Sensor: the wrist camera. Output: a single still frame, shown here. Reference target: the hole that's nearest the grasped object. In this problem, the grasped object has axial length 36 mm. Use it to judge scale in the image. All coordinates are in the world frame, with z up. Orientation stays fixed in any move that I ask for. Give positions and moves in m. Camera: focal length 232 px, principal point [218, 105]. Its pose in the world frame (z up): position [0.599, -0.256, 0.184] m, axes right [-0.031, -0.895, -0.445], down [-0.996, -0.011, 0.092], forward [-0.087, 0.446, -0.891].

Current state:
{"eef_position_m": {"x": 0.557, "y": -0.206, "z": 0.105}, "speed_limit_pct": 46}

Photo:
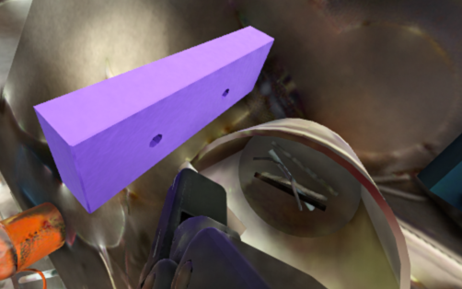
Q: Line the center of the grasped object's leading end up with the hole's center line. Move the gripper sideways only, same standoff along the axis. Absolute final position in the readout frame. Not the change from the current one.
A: {"x": 0.558, "y": -0.207, "z": 0.106}
